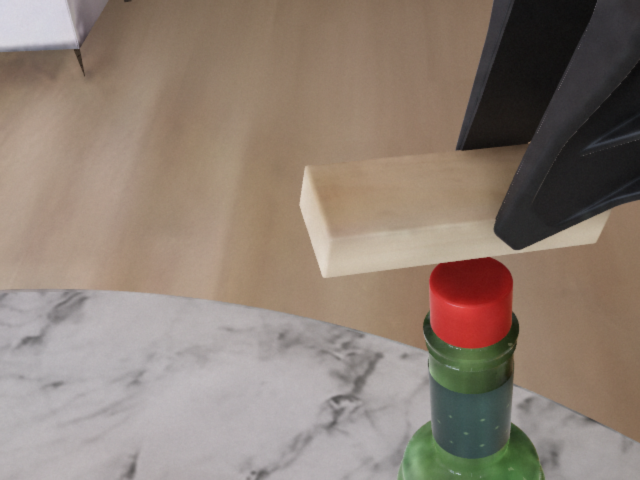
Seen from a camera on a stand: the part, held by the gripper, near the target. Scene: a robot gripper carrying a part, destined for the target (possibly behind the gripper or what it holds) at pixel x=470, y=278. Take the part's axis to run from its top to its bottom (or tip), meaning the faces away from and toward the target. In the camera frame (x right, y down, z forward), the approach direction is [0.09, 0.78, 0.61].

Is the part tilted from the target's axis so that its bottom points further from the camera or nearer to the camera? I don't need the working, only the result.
Further
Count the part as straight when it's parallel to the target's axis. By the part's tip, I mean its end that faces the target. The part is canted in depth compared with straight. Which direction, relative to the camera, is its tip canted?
Away from the camera
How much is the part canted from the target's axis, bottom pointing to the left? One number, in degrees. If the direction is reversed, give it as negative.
12.9
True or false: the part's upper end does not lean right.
false
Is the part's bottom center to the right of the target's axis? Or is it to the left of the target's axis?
Left
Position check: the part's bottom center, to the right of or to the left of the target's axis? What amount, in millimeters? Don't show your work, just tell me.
5.7 mm left
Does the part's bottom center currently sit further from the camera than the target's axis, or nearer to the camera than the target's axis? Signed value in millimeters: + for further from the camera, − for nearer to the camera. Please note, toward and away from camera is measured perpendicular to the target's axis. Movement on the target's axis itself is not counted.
-1.4
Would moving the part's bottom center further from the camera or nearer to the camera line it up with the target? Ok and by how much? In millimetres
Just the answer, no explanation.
1.4 mm further
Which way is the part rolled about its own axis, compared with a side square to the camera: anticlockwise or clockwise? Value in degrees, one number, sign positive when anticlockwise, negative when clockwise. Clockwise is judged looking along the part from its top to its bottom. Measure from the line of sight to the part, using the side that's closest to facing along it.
32.1
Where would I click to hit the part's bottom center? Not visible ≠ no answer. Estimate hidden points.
(448, 224)
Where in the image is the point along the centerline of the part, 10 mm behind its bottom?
(457, 198)
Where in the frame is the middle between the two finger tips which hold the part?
(485, 203)
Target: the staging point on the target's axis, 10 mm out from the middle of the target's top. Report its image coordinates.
(470, 249)
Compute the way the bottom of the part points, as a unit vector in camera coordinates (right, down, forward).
[-0.11, 0.65, 0.75]
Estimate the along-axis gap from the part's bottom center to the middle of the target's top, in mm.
19.6
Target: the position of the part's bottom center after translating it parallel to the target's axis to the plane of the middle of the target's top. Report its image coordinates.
(449, 281)
